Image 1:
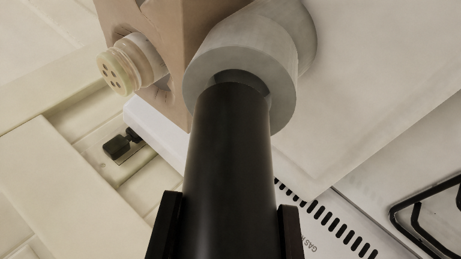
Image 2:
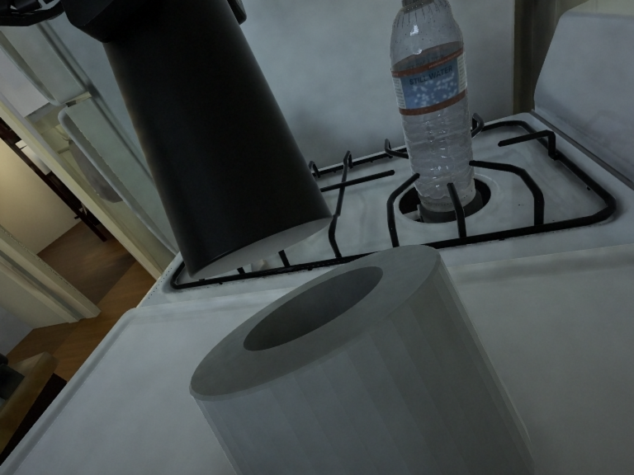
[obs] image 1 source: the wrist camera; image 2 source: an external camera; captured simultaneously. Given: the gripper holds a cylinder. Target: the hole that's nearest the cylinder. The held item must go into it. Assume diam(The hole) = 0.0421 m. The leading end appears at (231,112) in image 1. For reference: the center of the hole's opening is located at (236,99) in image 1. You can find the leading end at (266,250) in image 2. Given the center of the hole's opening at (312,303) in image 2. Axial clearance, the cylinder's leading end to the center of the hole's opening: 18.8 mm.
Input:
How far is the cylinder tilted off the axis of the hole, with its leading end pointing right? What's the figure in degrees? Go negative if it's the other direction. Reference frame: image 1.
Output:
-9
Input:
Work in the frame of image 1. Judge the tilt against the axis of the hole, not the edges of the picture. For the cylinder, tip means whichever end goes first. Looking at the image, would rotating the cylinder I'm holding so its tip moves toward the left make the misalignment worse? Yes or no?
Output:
Yes
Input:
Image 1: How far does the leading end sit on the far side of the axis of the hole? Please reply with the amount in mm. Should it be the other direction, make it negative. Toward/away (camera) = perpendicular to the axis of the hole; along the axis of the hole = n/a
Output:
-4.6
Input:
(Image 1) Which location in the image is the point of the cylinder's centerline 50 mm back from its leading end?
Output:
(227,185)
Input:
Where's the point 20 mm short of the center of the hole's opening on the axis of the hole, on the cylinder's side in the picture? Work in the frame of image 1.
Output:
(230,119)
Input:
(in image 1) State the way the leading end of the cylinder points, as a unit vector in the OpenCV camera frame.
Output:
[0.03, -0.68, 0.73]
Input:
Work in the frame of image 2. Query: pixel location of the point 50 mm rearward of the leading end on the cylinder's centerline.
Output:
(199,95)
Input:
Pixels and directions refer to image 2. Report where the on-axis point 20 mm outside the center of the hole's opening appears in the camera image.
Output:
(279,239)
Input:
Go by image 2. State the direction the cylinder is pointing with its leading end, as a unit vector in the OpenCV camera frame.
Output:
[0.41, 0.91, -0.10]
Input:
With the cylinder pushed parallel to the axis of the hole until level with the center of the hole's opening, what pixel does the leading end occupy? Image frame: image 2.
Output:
(298,310)
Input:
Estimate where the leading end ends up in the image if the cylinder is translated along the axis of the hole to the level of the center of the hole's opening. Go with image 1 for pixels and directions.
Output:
(237,93)
